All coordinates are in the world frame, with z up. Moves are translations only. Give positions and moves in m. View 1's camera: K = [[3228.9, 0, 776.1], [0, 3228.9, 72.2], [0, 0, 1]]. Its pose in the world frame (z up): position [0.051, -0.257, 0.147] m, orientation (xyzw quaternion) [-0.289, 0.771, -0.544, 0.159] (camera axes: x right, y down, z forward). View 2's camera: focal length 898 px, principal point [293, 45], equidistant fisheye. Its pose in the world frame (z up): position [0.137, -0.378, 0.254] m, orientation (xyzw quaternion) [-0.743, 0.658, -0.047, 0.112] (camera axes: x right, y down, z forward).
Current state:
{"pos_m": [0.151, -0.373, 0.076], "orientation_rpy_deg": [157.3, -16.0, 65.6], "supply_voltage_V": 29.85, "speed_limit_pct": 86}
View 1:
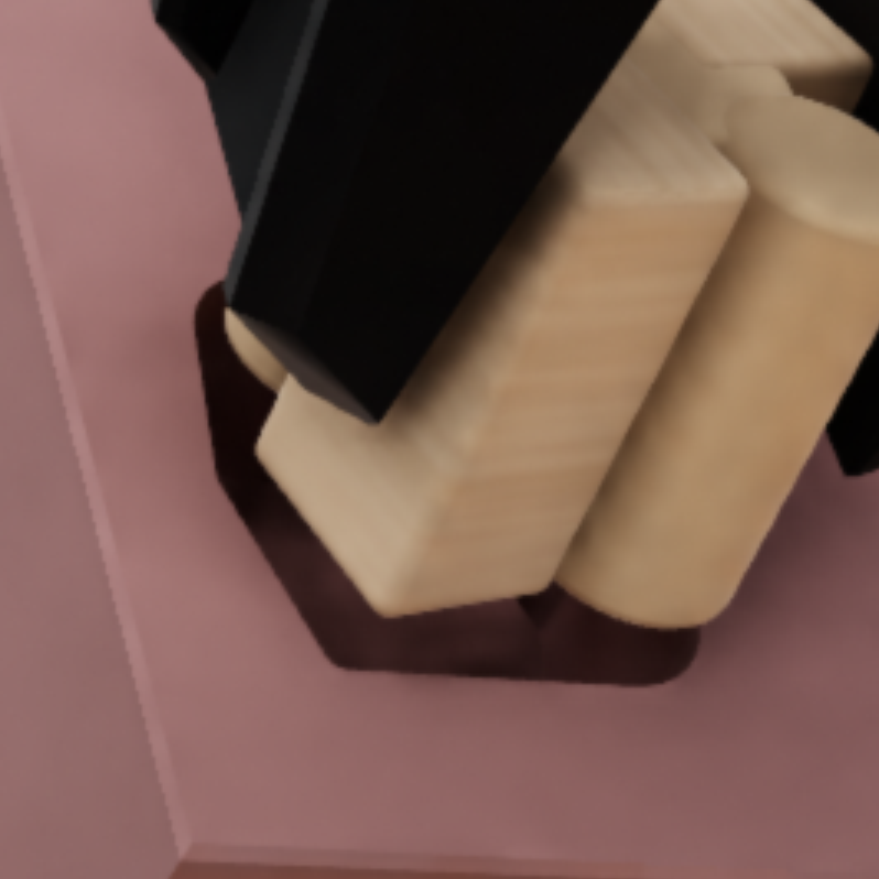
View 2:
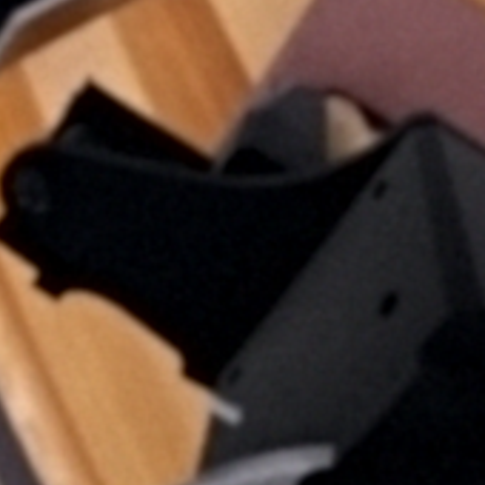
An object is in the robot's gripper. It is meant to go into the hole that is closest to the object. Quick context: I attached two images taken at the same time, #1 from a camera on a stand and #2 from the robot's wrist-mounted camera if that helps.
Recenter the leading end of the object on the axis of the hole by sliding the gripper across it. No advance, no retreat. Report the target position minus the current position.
[0.000, 0.000, 0.000]

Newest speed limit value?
86%
